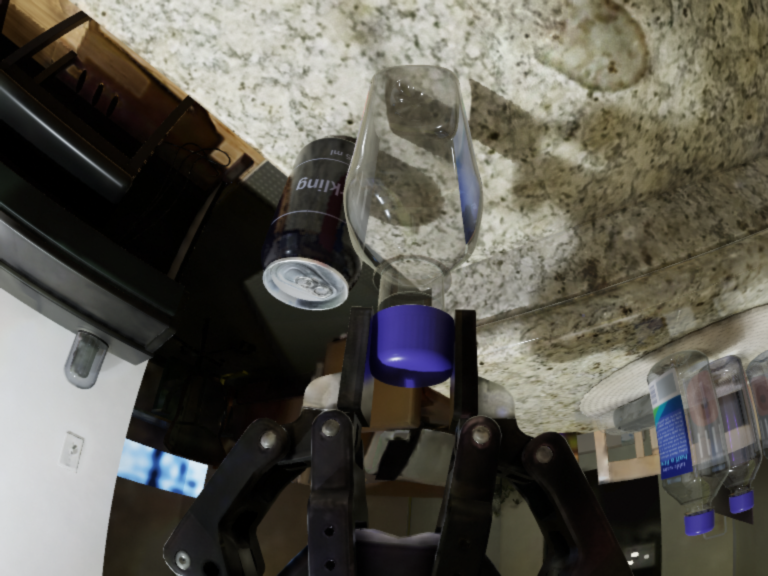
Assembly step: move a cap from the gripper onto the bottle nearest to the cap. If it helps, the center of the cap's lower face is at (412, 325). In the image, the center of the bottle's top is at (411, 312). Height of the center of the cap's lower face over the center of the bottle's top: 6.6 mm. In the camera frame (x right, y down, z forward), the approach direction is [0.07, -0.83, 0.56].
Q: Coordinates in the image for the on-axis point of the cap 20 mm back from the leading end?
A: (411, 377)
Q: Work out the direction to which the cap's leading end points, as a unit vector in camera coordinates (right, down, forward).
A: [0.06, -0.84, 0.55]
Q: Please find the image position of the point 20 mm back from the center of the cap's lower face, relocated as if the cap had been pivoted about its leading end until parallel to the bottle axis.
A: (410, 376)
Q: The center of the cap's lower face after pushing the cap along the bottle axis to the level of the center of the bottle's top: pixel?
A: (413, 309)
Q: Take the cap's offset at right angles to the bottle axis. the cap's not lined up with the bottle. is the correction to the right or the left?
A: to the left
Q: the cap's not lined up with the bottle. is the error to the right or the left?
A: to the right
